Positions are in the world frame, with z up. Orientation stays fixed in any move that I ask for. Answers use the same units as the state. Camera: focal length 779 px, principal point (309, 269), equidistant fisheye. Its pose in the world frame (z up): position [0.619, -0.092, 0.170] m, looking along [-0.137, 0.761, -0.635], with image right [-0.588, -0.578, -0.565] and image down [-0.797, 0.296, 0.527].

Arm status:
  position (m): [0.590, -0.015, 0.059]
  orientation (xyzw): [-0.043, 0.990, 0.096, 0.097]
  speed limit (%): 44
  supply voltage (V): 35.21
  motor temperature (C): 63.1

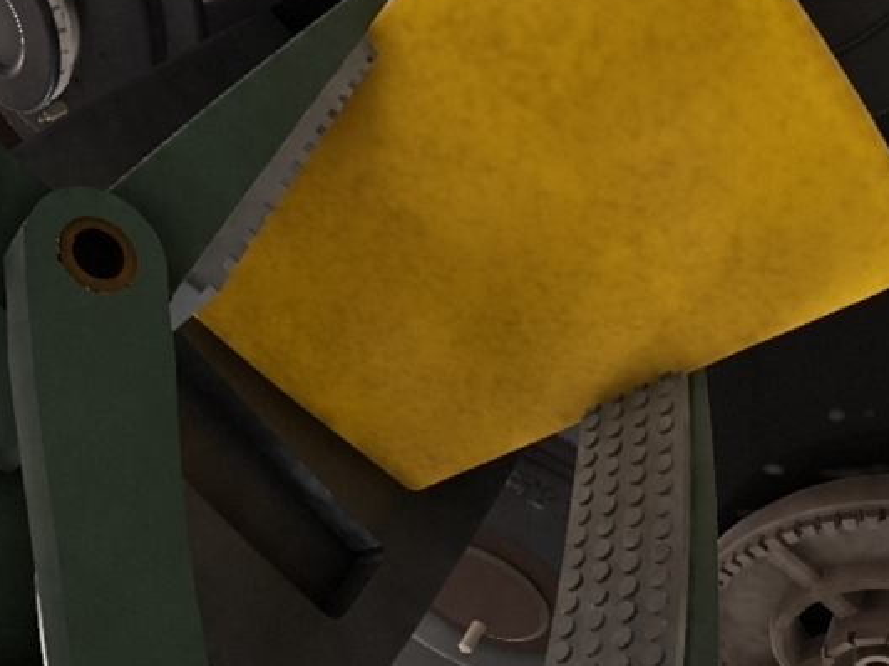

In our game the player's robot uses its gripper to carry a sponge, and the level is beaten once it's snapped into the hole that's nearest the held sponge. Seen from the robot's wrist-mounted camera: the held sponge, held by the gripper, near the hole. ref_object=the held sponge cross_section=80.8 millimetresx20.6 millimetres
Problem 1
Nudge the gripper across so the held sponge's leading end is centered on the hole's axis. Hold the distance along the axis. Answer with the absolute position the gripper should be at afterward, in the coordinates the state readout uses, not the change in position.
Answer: [0.585, -0.016, 0.084]

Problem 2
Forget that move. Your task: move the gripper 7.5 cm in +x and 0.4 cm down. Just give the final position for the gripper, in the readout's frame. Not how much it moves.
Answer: [0.665, -0.015, 0.055]
